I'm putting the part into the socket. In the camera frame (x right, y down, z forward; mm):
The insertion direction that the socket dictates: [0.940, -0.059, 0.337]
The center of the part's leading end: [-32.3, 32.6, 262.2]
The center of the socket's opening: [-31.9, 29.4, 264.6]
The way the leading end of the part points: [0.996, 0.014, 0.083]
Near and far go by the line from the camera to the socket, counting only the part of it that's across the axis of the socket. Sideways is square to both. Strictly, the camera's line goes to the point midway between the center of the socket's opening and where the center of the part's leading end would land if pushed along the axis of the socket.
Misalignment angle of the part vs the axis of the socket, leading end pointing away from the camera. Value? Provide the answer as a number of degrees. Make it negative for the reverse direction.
-14

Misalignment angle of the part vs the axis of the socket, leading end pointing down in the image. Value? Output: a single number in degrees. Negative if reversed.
6

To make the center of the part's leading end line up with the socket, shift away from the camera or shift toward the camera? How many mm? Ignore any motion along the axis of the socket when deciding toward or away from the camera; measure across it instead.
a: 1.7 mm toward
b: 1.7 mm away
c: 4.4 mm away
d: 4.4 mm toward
b

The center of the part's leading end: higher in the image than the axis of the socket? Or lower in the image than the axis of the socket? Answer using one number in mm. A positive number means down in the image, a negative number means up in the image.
3.4
